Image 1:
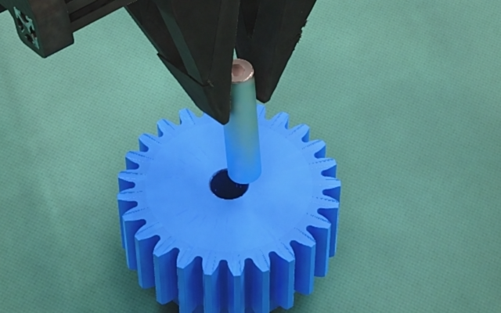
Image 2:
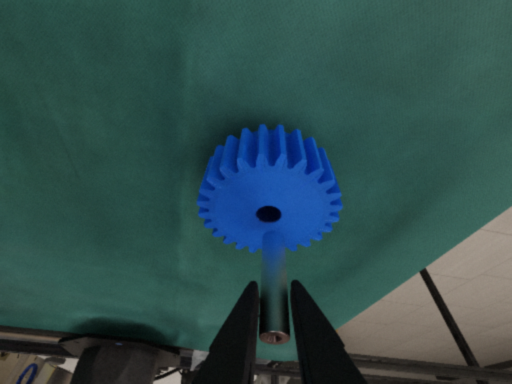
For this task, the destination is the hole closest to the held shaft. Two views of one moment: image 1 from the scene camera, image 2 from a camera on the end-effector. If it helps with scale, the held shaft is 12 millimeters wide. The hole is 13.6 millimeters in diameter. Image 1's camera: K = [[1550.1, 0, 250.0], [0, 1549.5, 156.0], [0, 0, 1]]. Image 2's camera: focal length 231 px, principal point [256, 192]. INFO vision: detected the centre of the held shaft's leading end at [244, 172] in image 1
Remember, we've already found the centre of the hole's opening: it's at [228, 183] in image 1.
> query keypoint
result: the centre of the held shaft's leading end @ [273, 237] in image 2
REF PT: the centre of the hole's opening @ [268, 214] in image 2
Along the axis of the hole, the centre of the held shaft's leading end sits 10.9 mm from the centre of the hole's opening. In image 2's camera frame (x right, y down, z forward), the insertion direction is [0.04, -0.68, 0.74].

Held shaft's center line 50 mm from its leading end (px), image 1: [235, 70]
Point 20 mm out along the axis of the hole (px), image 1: [228, 148]
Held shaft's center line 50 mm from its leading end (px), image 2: [274, 338]
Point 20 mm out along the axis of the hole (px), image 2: [268, 244]
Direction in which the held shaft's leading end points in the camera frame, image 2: [0.05, -0.61, 0.79]
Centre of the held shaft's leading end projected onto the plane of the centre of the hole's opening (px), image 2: [273, 222]
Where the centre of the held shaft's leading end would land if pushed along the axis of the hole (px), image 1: [244, 191]

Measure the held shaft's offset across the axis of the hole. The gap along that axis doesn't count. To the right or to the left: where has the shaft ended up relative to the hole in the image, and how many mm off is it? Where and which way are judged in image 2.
To the right, 2.6 mm

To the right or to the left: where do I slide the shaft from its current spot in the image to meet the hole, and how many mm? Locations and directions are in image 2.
To the left, 2.6 mm

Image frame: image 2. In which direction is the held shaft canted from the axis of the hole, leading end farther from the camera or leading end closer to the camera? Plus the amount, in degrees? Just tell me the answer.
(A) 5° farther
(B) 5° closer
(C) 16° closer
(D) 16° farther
A

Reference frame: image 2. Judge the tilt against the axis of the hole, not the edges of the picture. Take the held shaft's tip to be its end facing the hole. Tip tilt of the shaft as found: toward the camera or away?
As found, the tip is tilted 5° away from the camera.

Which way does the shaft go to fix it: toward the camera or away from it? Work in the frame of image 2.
Toward the camera, 6.2 mm.

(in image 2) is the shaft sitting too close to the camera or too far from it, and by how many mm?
too far from the camera, 6.2 mm
